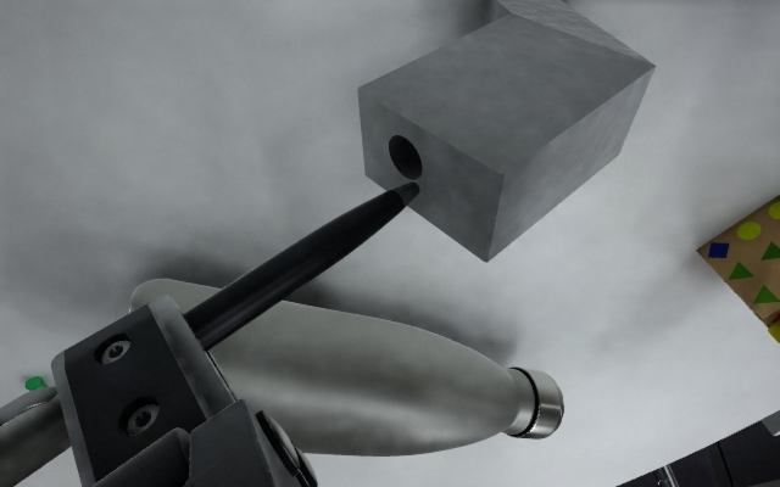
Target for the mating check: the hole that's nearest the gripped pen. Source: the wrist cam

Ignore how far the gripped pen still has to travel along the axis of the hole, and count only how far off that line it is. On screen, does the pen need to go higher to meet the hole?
Yes
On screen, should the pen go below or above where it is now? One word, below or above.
above
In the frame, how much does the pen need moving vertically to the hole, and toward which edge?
7.6 mm, toward the top edge
